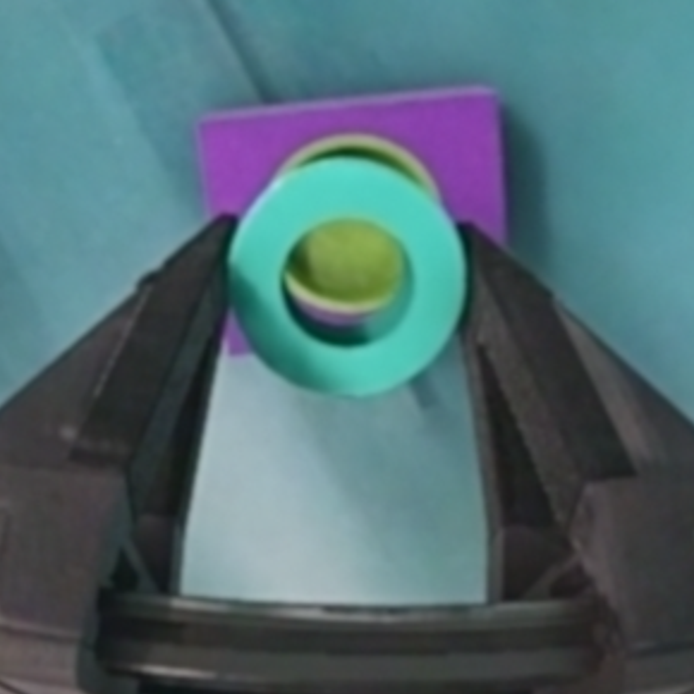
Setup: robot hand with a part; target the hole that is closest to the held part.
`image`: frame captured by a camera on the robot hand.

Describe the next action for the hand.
Swing the part's rear end 7 deg down in the image, pivoting on its leading end. Move the part 4.1 mm right and 5.8 mm down in the image. Then push it straight in.
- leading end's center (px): [343, 265]
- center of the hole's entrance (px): [352, 226]
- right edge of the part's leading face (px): [448, 265]
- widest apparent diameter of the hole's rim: 163 px
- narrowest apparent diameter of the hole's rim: 157 px
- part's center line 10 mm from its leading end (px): [345, 274]
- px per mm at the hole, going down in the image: 3.6

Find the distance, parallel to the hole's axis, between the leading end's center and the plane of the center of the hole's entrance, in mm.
Can't tell exactly from nearly end-on: about 52 to 74 mm. A look from the side would settle it.
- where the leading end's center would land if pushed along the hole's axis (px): [337, 205]
